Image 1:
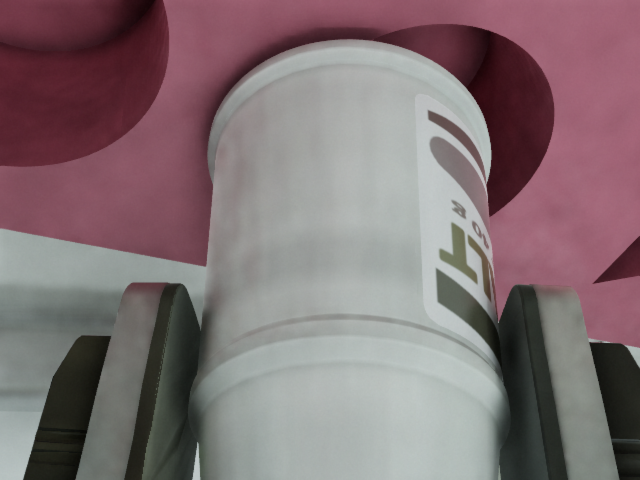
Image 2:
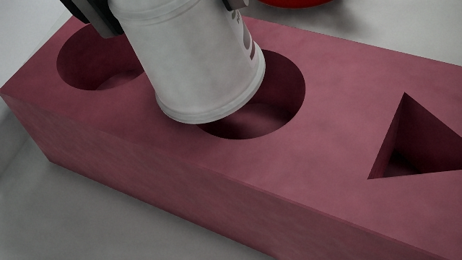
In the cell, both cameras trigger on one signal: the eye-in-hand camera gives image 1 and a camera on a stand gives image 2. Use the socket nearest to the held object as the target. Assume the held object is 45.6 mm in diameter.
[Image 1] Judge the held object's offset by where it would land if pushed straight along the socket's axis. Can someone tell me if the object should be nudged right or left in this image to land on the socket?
It should be nudged right.
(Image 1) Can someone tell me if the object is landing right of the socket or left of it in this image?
It's landing left of it.
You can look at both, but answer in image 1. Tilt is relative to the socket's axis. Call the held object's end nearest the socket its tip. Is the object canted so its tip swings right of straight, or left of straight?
Right
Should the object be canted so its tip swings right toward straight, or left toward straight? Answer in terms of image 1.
Left
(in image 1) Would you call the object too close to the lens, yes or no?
Yes
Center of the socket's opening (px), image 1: (417, 151)
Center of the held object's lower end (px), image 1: (348, 161)
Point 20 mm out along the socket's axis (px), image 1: (447, 231)
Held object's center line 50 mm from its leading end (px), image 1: (342, 439)
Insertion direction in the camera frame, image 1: [-0.13, -0.71, 0.70]
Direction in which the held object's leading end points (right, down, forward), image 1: [0.04, -0.72, 0.69]
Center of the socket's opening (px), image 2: (244, 90)
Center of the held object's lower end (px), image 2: (210, 78)
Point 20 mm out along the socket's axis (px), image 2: (237, 54)
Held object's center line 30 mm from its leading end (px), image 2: (180, 21)
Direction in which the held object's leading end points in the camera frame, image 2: [0.31, 0.58, 0.75]
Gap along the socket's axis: 4.8 mm
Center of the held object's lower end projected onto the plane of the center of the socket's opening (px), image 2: (212, 86)
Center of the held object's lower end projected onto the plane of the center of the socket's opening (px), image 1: (343, 143)
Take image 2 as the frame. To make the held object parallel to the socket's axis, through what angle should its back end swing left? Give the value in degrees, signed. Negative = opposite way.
-10
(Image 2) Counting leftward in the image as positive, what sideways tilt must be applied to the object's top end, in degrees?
-10°
